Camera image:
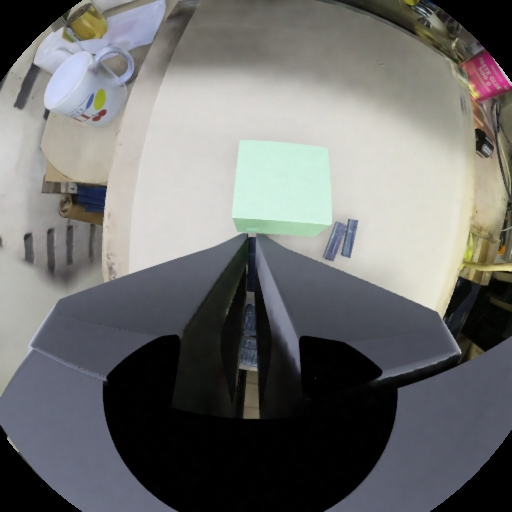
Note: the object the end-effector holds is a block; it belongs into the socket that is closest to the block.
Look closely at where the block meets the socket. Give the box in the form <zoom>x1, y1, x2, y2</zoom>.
<zoom>200, 200, 300, 300</zoom>
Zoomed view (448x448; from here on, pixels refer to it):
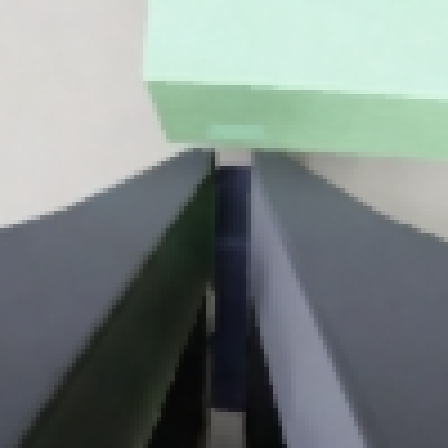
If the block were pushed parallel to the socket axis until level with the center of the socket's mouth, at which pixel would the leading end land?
(235, 139)
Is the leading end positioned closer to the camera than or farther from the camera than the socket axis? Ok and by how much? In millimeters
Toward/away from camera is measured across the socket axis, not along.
Farther, 2.8 mm
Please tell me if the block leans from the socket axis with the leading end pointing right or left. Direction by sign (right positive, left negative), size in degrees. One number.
-6
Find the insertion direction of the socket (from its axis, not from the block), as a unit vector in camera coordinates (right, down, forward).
[0.06, -0.99, 0.11]
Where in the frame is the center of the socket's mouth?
(236, 132)
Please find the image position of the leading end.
(233, 170)
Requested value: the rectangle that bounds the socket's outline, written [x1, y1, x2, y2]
[204, 123, 267, 140]
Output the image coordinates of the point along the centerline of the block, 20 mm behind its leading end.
(242, 377)
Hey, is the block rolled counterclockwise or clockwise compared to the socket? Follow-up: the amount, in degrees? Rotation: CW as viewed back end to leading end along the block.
Can't tell exactly from this view: probably between 7 deg clockwise and 33 deg counterclockwise. I'd look again from closer, or from another side.
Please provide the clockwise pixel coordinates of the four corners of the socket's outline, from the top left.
(204, 123), (267, 127), (266, 140), (207, 137)
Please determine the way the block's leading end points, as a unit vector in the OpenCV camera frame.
[-0.04, -0.99, 0.12]
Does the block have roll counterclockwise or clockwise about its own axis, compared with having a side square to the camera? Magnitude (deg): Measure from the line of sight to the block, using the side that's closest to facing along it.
Unclear from this view: probably between 10 deg clockwise and 30 deg counterclockwise. A closer look or another angle would help.
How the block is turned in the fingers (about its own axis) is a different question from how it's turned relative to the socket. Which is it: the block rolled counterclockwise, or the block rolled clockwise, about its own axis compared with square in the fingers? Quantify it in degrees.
Can't tell exactly from this view: probably between 26 deg clockwise and 13 deg counterclockwise. A closer look or another angle would help.
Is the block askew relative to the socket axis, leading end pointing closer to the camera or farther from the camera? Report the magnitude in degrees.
Farther, 1 deg
